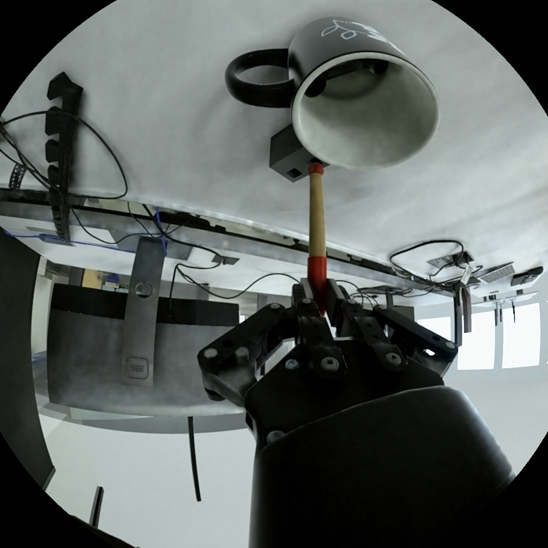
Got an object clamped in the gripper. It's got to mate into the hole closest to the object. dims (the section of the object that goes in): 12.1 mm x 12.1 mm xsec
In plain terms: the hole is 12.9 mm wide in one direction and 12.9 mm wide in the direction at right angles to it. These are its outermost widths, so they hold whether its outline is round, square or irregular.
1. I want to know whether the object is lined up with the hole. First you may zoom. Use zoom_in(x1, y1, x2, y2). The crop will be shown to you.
zoom_in(270, 140, 370, 240)
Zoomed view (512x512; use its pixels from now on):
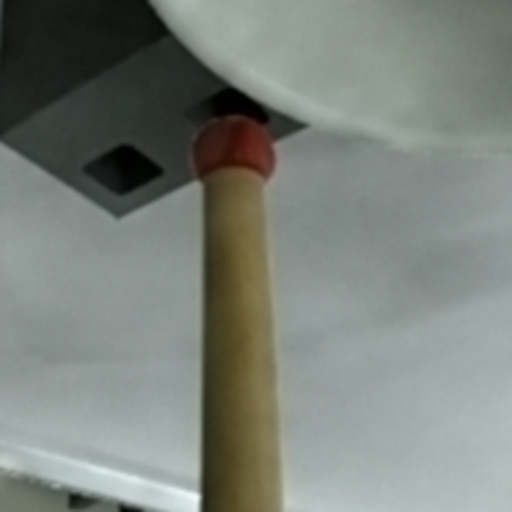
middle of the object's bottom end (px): [232, 128]
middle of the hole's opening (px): [227, 116]
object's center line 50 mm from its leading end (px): [240, 382]
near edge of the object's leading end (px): [230, 109]
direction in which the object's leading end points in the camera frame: [0.04, -0.99, 0.10]
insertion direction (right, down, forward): [0.03, -0.97, 0.23]
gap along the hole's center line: 10.0 mm
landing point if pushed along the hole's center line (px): [228, 89]
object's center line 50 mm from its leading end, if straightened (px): [251, 364]
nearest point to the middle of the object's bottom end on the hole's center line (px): [230, 154]

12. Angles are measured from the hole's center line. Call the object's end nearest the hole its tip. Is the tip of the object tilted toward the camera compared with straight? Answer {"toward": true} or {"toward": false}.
{"toward": true}

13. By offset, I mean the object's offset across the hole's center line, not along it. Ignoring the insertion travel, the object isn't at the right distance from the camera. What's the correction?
Move it farther from the camera.

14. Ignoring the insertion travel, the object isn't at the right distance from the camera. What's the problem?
It's too close to the camera.

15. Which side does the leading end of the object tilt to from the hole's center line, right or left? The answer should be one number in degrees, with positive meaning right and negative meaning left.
+2

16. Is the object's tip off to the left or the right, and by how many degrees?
The right, 2°
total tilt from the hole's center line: 8°
